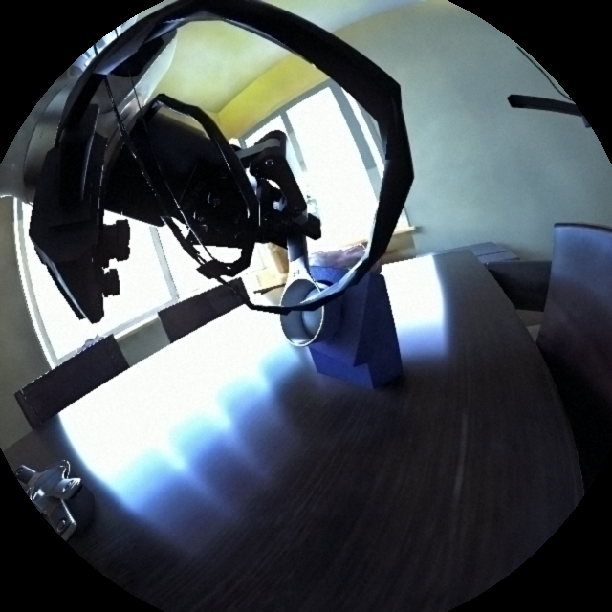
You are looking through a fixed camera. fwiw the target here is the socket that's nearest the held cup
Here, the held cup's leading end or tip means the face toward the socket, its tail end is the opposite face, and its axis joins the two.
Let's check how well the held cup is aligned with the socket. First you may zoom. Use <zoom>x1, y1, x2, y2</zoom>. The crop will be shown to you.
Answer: <zoom>270, 240, 400, 370</zoom>
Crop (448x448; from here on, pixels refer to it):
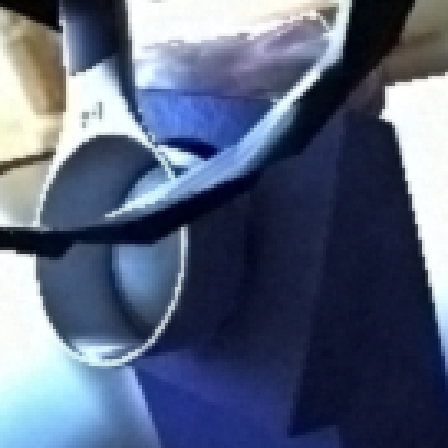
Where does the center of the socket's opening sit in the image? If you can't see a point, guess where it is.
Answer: (175, 240)
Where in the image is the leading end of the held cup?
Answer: (172, 251)
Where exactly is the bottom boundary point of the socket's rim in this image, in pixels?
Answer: (174, 344)
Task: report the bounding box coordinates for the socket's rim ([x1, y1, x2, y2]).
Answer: [107, 138, 257, 344]
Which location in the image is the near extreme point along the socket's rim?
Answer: (257, 241)
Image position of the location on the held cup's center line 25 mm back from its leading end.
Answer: (99, 247)
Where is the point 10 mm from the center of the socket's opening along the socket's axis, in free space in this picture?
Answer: (148, 240)
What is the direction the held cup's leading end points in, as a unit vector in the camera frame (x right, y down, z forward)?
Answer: [0.75, 0.06, 0.66]
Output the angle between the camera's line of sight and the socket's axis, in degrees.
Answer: 44 deg
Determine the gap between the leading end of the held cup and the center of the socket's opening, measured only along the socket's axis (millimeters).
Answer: 2.2 mm
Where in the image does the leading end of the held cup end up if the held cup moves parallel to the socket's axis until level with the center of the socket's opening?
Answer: (177, 251)
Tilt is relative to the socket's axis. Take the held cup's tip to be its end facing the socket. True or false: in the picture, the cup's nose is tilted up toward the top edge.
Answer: False
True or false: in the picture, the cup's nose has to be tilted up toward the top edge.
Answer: True
